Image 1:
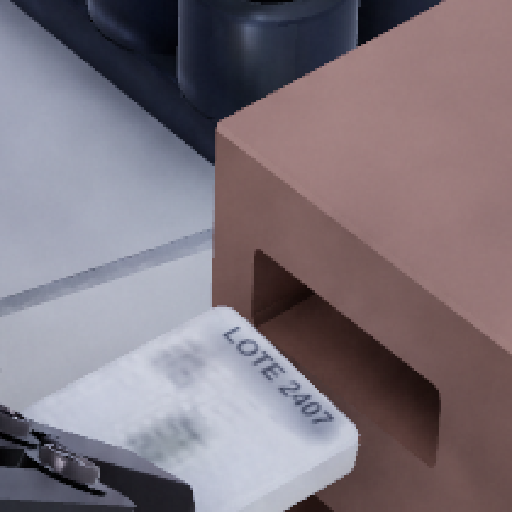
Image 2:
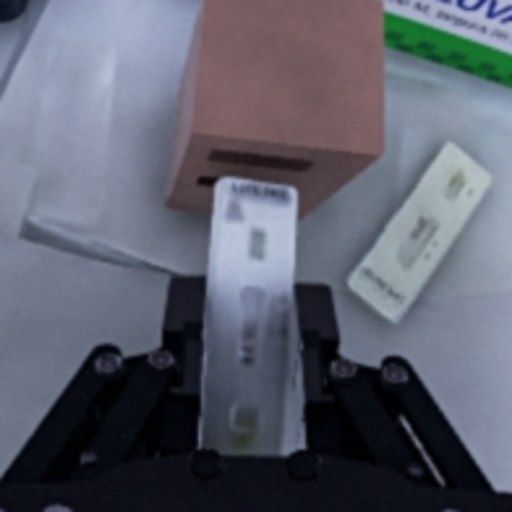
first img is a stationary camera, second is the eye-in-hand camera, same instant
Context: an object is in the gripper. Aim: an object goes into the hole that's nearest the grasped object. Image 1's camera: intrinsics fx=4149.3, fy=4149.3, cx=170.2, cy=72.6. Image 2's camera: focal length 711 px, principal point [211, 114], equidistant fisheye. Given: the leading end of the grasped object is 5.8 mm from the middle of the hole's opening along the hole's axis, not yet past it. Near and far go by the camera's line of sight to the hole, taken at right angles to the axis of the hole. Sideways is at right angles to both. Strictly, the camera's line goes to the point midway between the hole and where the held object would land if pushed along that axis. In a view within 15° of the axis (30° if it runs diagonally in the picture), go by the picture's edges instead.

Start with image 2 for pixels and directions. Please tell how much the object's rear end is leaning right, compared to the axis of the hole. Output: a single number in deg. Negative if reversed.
1
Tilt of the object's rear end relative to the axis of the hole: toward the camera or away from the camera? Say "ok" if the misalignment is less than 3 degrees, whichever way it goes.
ok
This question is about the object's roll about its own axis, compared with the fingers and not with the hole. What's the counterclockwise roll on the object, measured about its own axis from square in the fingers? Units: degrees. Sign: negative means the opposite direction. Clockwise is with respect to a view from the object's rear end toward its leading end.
-15
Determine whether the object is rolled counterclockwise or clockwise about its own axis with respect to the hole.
clockwise
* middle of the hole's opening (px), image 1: [343, 357]
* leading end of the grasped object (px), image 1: [293, 382]
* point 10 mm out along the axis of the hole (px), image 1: [262, 404]
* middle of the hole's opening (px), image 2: [260, 160]
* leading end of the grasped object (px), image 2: [257, 183]
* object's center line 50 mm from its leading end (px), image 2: [243, 389]
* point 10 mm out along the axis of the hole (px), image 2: [257, 200]
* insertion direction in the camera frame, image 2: [0.09, -0.93, 0.35]
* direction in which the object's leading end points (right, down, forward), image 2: [0.08, -0.92, 0.38]
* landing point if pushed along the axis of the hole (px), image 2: [258, 160]
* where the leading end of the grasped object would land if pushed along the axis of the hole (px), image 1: [340, 354]
